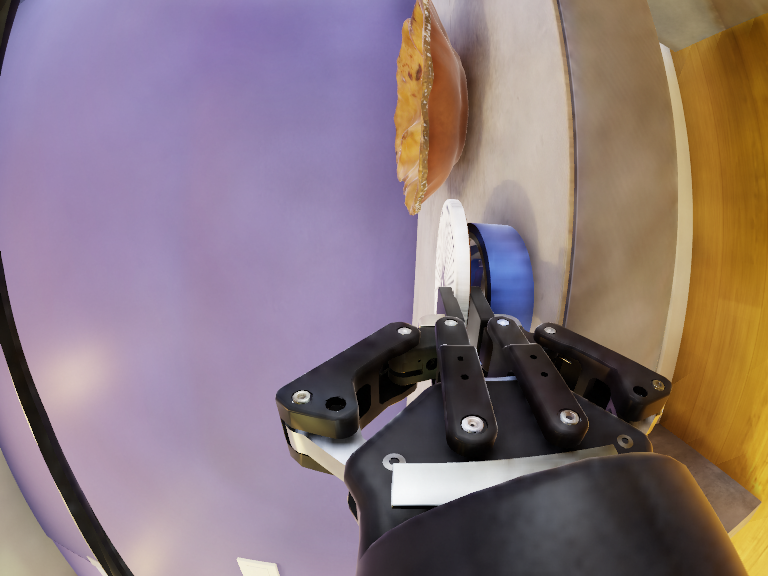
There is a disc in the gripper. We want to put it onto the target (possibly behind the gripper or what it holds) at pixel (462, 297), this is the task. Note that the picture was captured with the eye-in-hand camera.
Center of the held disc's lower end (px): [455, 284]
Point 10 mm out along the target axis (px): [447, 296]
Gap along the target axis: 6.6 mm
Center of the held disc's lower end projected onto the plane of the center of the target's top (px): [465, 284]

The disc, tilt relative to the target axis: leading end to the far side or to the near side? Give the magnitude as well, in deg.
Near side, 7°

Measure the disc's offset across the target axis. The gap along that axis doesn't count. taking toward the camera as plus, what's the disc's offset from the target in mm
+4.2 mm
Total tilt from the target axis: 7°
